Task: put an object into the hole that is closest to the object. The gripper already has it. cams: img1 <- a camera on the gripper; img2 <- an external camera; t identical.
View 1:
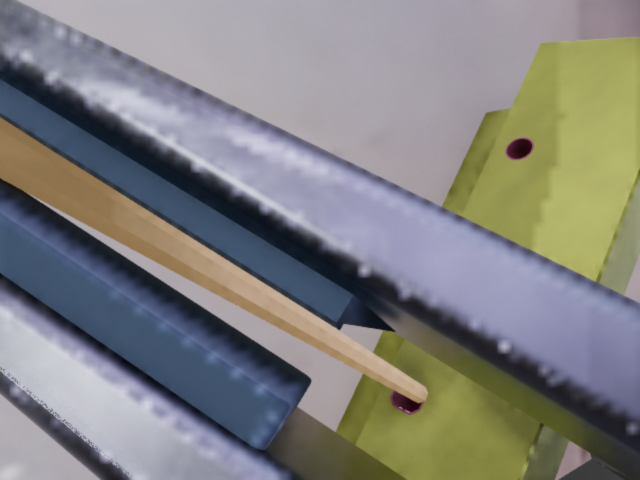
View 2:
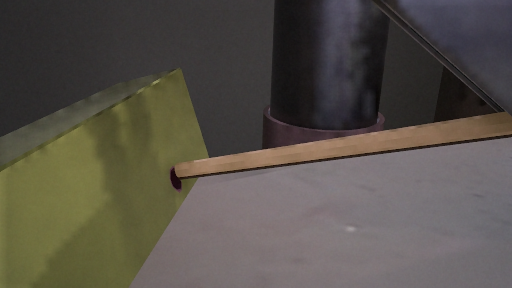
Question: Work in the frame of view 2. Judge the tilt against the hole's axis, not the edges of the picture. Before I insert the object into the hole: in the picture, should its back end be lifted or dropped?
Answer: Lifted
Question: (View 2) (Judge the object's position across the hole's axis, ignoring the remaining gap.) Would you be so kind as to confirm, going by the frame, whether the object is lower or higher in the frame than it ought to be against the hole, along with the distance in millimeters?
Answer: Higher, 2.4 mm
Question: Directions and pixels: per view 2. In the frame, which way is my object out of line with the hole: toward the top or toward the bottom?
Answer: top
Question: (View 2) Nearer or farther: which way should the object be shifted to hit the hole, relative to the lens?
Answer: Farther
